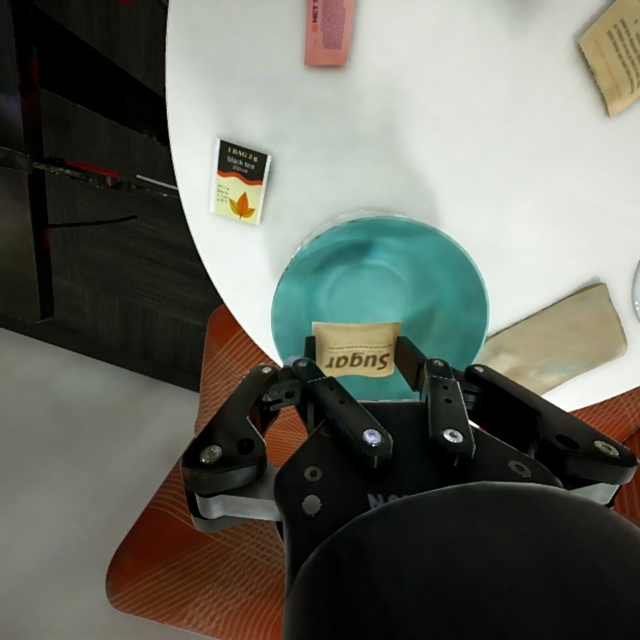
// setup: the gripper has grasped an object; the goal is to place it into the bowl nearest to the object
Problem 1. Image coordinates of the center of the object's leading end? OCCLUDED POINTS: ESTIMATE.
(354, 352)

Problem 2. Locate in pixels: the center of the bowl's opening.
(374, 331)

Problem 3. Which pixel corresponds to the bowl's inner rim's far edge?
(386, 412)

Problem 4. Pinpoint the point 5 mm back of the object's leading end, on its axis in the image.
(355, 355)

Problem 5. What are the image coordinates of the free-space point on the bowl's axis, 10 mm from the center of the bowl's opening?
(376, 337)

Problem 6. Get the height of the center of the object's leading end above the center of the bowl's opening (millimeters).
20.5 mm

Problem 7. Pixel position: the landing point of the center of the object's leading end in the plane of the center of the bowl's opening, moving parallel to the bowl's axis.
(353, 340)

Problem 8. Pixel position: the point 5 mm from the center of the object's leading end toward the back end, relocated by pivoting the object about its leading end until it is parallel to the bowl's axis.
(354, 356)

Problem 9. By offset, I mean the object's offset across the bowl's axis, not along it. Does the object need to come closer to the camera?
Yes.

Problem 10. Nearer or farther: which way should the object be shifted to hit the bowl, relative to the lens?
Nearer

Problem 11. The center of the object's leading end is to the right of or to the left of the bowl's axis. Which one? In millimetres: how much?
left, 17.7 mm

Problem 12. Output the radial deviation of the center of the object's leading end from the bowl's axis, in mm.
18.3 mm
